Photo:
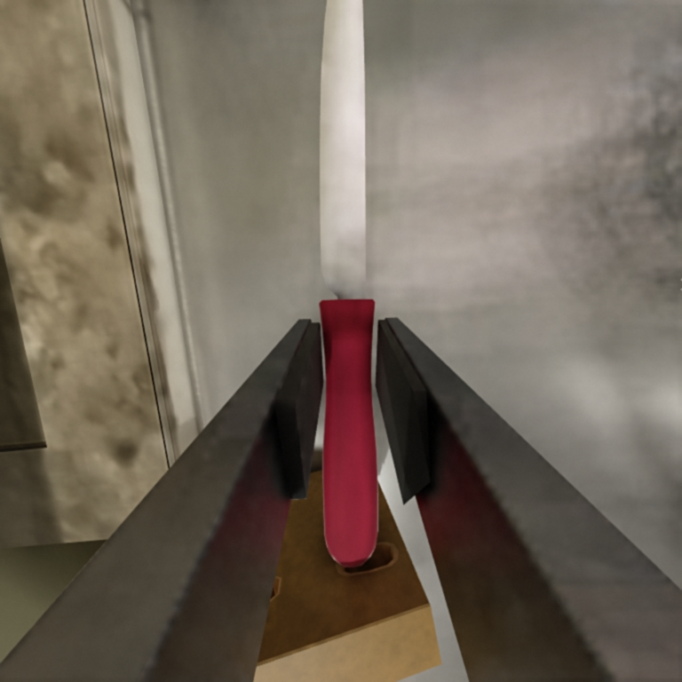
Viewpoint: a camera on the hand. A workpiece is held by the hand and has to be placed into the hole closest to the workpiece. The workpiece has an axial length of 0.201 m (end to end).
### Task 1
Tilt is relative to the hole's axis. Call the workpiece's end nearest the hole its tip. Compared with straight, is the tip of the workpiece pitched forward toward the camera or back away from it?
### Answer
The tip is pitched back away from the camera.

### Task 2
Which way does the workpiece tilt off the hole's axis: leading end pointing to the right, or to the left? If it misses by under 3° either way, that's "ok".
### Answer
left

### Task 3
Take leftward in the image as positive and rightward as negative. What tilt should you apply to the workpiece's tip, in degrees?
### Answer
-10°

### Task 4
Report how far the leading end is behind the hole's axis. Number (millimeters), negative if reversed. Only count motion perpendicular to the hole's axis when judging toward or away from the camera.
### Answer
-3.0

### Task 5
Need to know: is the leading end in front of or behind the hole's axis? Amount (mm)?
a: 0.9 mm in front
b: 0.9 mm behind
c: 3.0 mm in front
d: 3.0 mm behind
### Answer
c

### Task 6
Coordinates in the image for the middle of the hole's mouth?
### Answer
x=366, y=558

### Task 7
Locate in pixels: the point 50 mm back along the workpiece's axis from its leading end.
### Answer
x=350, y=443

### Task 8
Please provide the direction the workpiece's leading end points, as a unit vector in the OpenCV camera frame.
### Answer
[0.02, 0.99, 0.15]

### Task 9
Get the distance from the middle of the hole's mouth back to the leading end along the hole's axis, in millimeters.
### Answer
4.0 mm

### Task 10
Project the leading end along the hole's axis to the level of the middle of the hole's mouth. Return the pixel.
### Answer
x=353, y=570
